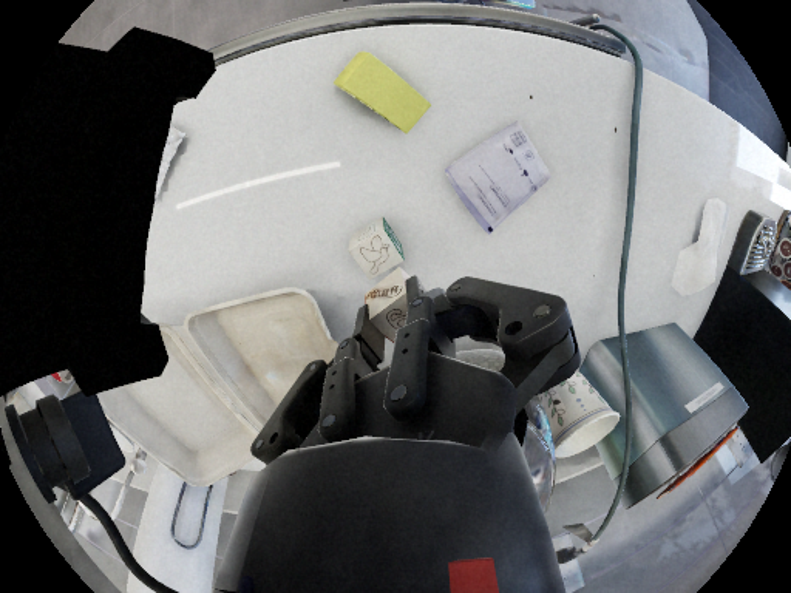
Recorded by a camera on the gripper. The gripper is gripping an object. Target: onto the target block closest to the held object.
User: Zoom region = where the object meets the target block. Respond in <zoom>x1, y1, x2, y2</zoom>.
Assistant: <zoom>290, 190, 450, 350</zoom>
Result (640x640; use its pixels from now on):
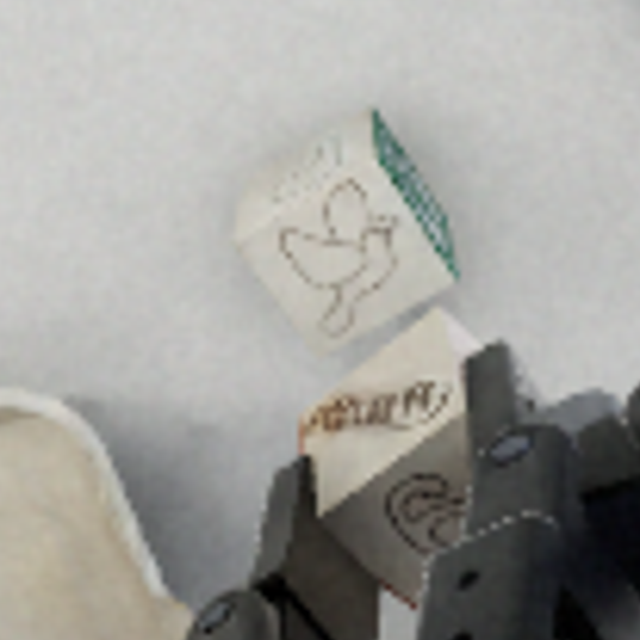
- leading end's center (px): (422, 411)
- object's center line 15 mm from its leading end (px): (434, 466)
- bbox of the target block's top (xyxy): [228, 153, 462, 361]
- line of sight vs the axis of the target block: 25 deg
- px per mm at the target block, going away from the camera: 4.9
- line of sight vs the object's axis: 36 deg
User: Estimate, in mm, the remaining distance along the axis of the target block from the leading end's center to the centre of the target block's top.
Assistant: Hard to tell at this size: roughly 22 to 44 mm. A closer look would help.
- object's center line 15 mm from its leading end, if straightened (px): (430, 463)
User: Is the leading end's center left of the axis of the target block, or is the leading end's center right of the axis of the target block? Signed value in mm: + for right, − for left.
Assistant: +10.1
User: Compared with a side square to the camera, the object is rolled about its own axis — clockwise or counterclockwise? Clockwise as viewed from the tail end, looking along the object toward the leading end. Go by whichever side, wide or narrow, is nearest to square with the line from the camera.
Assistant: counterclockwise
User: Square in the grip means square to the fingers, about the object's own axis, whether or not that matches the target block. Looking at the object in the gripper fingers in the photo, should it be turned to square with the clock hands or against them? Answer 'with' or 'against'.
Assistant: with
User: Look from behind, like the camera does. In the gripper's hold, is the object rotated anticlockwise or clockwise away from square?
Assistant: It's rotated anticlockwise by 8 degrees.
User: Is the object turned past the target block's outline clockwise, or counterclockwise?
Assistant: counterclockwise
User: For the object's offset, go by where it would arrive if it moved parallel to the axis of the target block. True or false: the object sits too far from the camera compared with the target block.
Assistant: True
